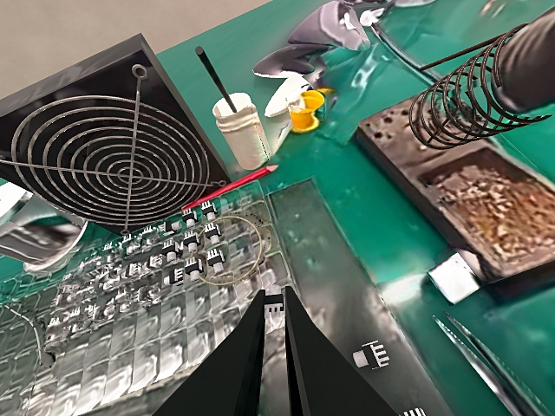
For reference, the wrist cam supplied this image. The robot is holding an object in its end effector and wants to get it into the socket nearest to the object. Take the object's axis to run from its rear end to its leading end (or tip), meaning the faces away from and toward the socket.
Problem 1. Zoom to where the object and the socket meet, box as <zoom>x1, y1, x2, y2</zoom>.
<zoom>230, 260, 340, 370</zoom>
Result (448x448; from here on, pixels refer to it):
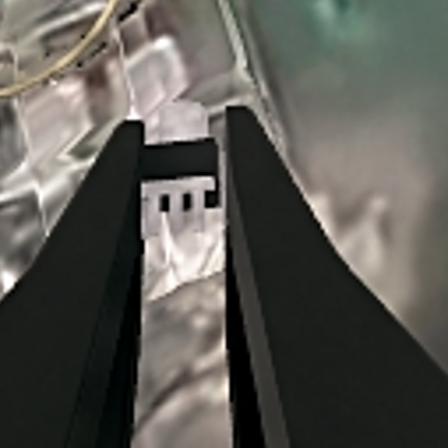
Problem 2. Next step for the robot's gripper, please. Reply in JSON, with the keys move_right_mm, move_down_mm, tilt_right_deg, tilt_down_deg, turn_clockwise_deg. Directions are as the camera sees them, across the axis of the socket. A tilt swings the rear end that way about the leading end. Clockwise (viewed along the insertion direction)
{"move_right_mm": -2.3, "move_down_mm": -6.0, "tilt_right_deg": -1, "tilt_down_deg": 13, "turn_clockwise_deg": 0}
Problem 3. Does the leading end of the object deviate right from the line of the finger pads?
yes
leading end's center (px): [192, 190]
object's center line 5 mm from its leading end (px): [183, 175]
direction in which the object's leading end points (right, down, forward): [0.21, 0.70, 0.68]
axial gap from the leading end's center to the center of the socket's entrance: 25 mm
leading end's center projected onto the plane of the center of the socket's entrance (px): [233, 214]
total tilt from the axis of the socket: 13 degrees
